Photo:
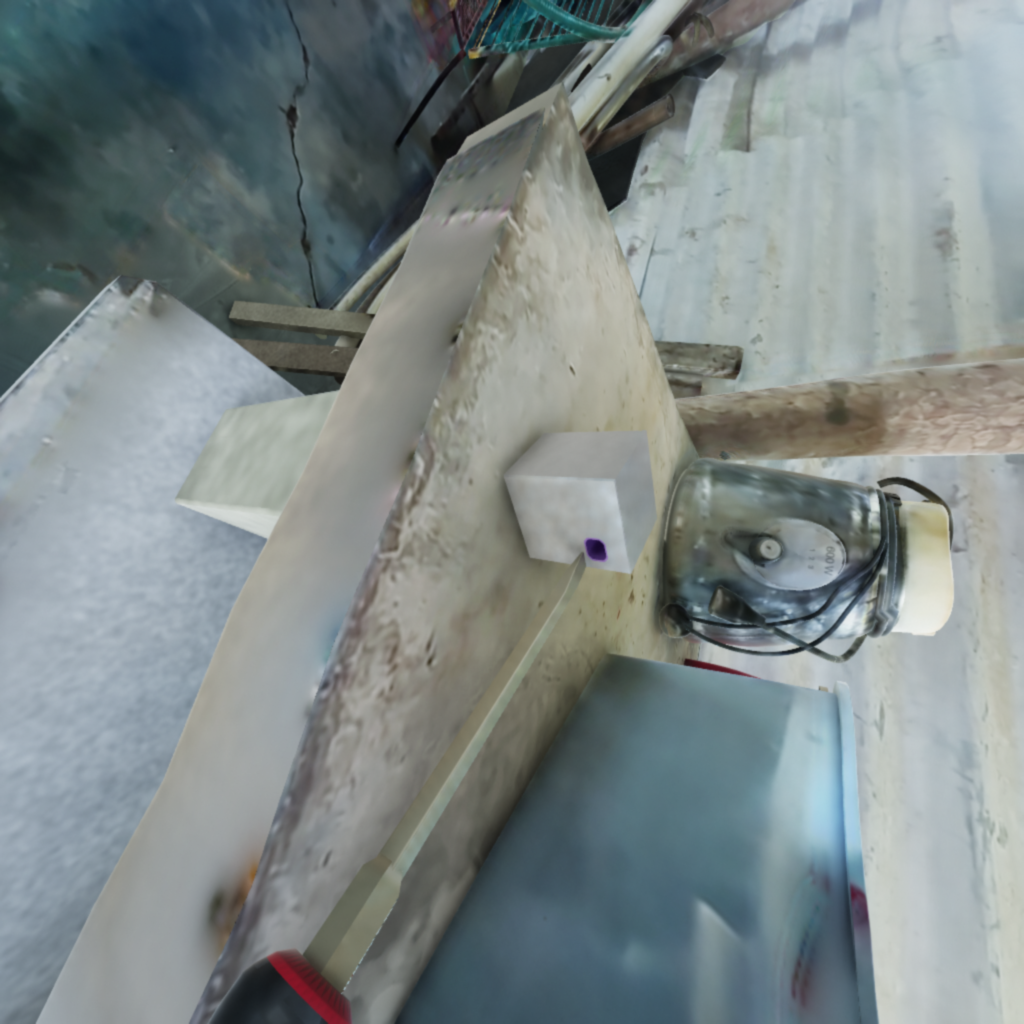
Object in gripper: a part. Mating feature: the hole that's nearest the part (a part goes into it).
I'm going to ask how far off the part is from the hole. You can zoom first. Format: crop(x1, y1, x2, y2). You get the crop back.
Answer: crop(530, 520, 630, 620)
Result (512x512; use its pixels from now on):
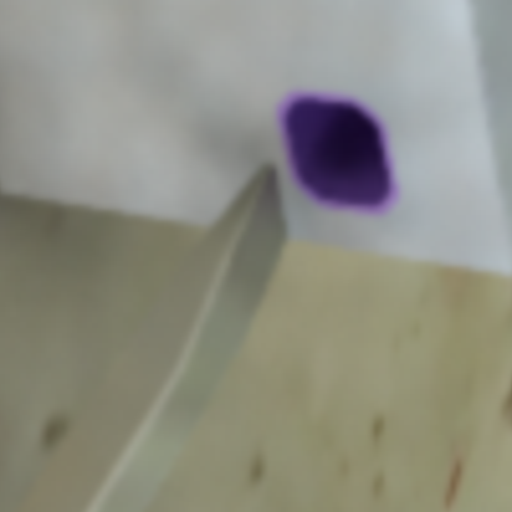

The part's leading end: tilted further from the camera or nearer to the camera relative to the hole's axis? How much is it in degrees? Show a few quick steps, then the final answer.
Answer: If it were straight, the part would be seen about 49° from end-on
It's seen about 44° from end-on
Its rear end leans 49 - 44 = 5° nearer to the camera, so its leading end points further from the camera
Answer: 5° further

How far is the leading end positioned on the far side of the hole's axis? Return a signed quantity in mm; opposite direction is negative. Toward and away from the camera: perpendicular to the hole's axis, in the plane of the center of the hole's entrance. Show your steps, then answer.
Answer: Leading end at x=276, y=201, hole at x=337, y=153
Gap along the axis ≈ 1.6 mm
Pushed straight in, it lands at x=284, y=188
Its miss has a component of 57.5 px further from the camera
Scale that way ≈ 8.25 px/mm
Offset = 57.5 / 8.25 = 7.0 mm
Answer: 7.0

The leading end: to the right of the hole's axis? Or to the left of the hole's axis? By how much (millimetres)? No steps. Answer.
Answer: 2.2 mm left
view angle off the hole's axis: 47°
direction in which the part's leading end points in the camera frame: [0.48, -0.51, 0.71]
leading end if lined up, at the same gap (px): x=330, y=165
